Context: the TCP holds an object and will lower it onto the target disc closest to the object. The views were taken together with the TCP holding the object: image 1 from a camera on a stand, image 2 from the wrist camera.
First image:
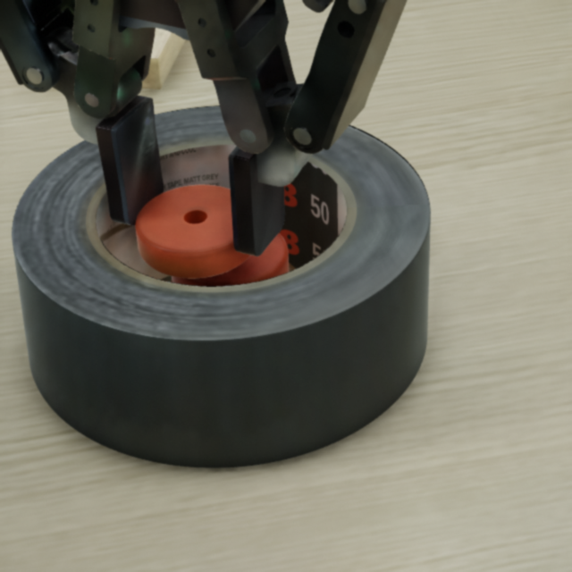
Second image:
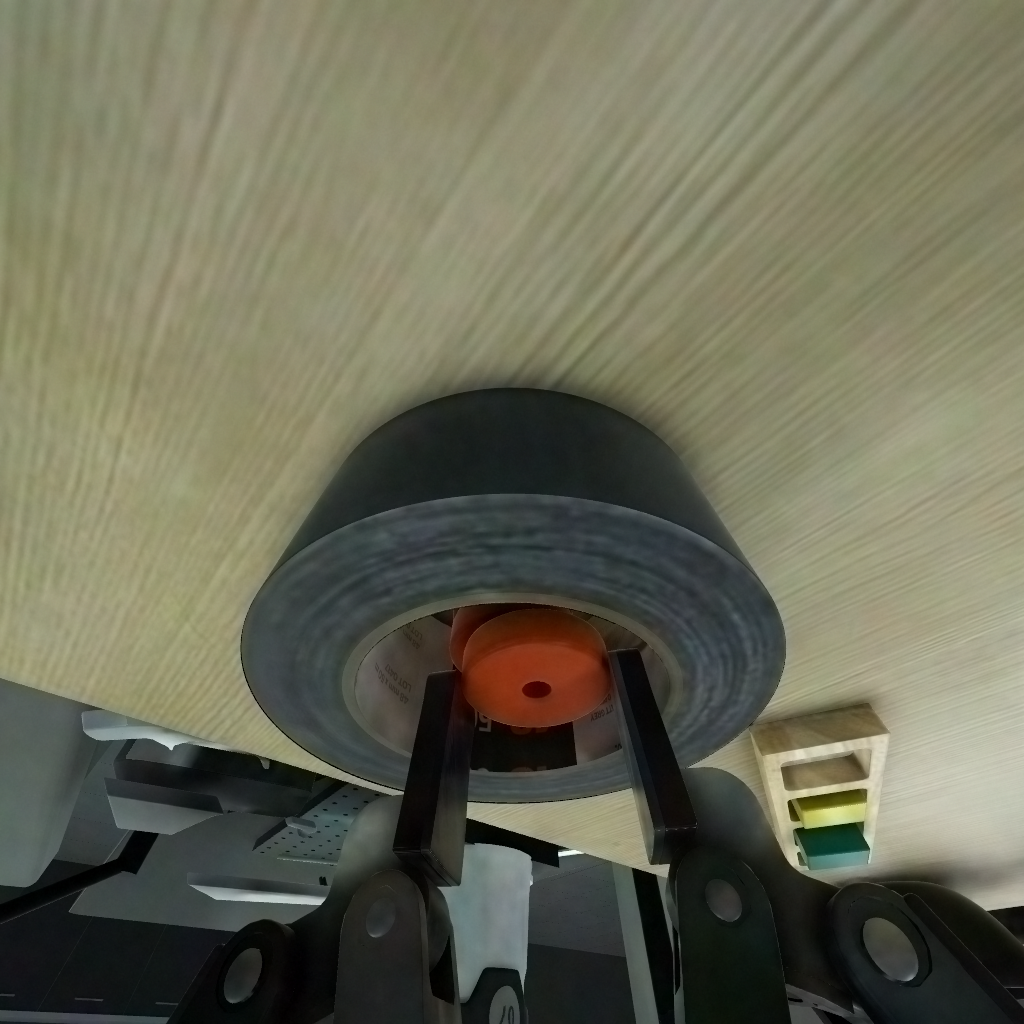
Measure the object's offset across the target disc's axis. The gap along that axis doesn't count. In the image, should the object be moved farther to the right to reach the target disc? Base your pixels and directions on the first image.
Yes
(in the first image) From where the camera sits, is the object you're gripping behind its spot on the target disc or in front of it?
In front
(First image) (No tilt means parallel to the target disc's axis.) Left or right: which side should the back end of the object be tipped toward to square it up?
Right
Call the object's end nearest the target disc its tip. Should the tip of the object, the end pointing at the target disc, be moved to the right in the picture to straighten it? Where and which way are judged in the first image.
No
